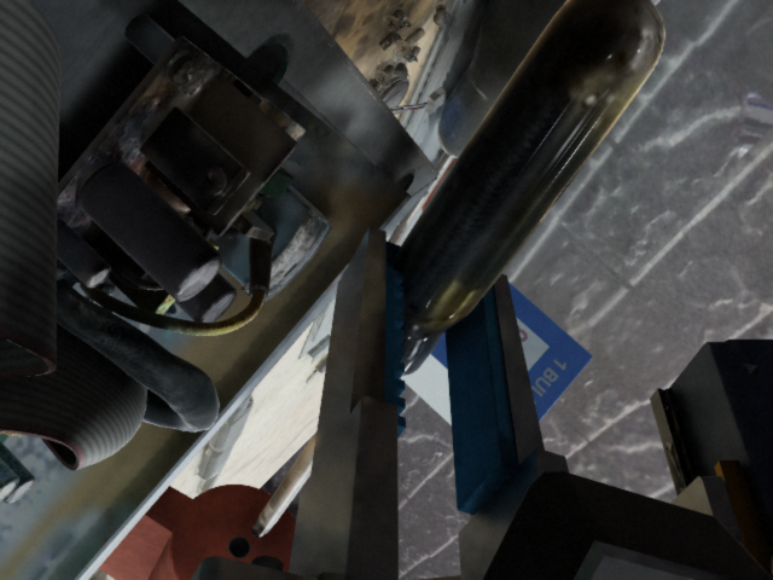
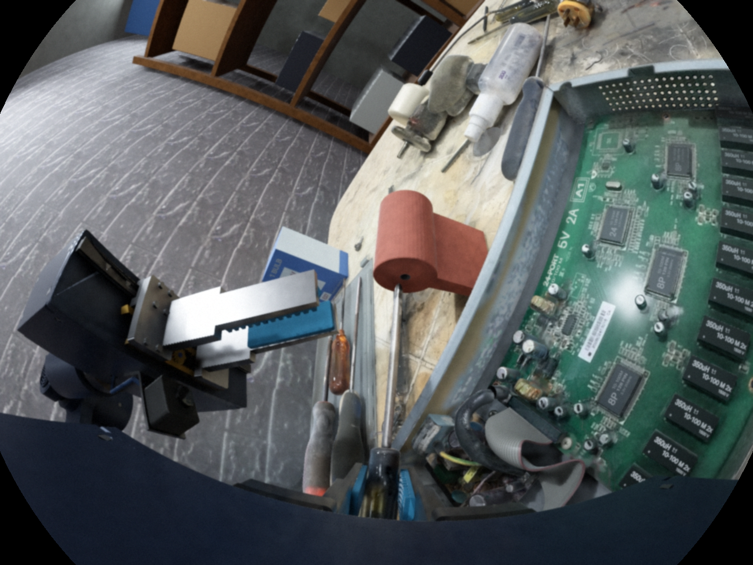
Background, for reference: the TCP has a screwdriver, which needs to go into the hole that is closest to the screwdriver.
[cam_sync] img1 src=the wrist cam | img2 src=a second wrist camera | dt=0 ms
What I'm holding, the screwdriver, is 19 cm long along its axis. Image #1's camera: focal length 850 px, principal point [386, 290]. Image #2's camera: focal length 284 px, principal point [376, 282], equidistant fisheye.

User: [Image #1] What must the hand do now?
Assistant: Tilt the screwdriver's back end 3.5° down in the image, pivoting on its leading end. Move the screwdriver 3.9 mm left and 2.9 mm down in the image. Then push it straight in.
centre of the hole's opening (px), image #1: [239, 547]
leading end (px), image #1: [255, 536]
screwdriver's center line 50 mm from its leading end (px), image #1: [312, 455]
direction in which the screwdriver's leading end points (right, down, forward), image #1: [-0.40, 0.61, 0.68]
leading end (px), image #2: [399, 283]
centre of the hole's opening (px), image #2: [405, 277]
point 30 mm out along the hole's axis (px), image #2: [404, 321]
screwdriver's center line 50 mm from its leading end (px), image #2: [393, 362]
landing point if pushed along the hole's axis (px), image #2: [399, 279]
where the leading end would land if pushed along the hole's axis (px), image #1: [253, 539]
